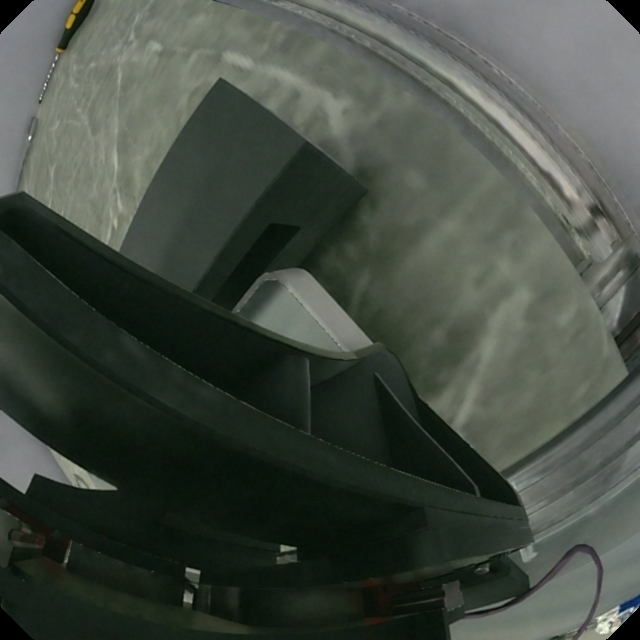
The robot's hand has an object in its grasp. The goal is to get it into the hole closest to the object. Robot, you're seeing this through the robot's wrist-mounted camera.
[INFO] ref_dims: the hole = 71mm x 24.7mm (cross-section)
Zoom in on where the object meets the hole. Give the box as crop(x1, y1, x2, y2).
crop(80, 180, 370, 470)
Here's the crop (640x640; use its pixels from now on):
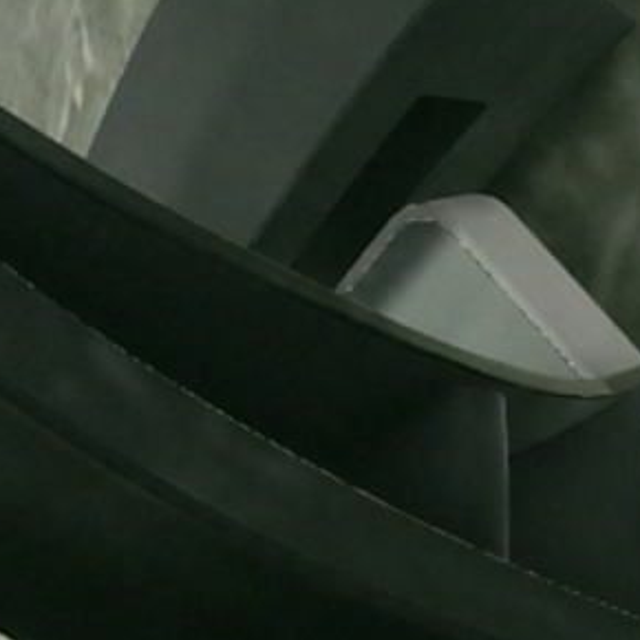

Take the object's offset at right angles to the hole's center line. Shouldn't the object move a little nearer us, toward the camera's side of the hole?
Yes

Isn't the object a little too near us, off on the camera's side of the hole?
No

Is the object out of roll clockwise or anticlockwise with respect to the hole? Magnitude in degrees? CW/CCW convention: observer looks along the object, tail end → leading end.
0 degrees

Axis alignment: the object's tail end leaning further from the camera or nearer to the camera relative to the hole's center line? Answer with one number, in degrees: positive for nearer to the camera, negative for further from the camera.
1
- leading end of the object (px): (350, 297)
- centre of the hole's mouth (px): (335, 252)
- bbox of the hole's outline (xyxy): [208, 95, 492, 388]
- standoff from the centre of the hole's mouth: 3.2 mm
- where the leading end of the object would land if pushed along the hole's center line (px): (341, 286)
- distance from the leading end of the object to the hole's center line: 20.3 mm
